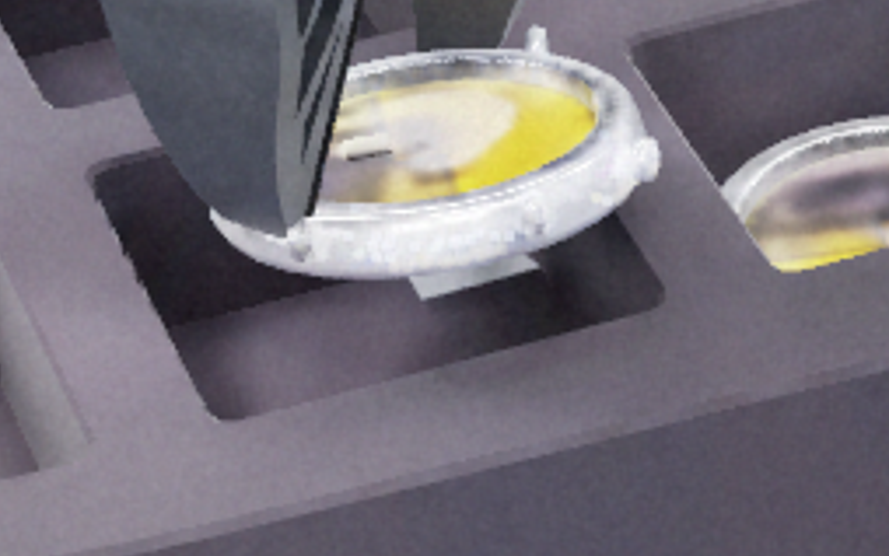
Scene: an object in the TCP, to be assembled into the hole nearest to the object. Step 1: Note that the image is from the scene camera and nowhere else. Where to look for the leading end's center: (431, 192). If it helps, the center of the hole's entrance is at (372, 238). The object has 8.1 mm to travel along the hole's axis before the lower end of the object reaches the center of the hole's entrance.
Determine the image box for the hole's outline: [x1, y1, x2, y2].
[81, 68, 681, 427]
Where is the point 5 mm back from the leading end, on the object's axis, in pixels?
(425, 156)
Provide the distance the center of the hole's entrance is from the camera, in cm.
59.9 cm
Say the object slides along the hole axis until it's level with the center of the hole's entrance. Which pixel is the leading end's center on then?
(435, 244)
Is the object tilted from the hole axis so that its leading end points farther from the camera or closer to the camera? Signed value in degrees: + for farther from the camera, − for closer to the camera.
-10
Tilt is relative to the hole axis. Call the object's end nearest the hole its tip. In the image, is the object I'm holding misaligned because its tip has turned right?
Yes
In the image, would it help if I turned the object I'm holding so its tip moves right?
No
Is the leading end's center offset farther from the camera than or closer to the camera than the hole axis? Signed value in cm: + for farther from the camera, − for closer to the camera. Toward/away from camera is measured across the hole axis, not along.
-0.27
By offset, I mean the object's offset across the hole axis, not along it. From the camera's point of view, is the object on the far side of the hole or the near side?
The near side
